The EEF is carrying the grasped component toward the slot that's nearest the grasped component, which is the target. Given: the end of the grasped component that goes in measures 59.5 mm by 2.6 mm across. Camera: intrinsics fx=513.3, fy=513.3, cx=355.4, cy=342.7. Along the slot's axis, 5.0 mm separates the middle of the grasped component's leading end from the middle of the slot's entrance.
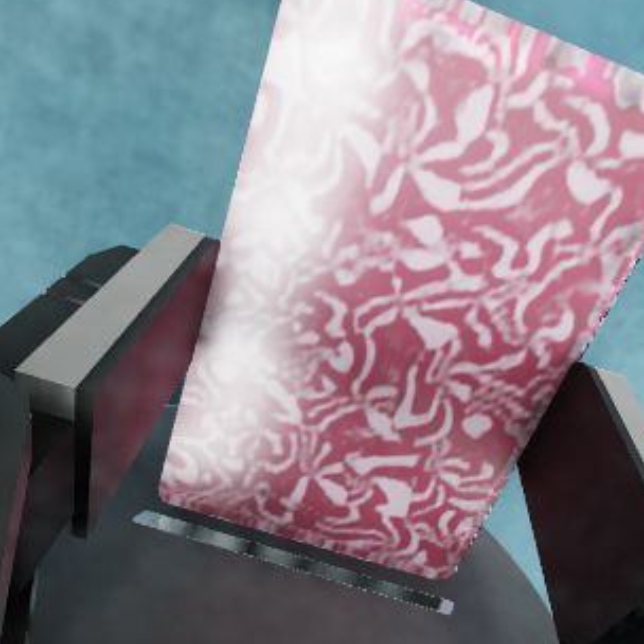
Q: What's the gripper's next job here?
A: Tilt the grasped component's rear end 4° away from the viewer, pivoting on its leading end. Then slide it straight in.
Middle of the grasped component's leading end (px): [308, 543]
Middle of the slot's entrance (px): [301, 563]
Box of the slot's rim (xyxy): [145, 512, 445, 613]
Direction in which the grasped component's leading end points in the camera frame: [-0.35, 0.87, 0.36]
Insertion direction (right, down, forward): [-0.35, 0.89, 0.30]
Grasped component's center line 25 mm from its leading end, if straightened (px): [354, 434]
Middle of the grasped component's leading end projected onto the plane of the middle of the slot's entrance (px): [300, 563]
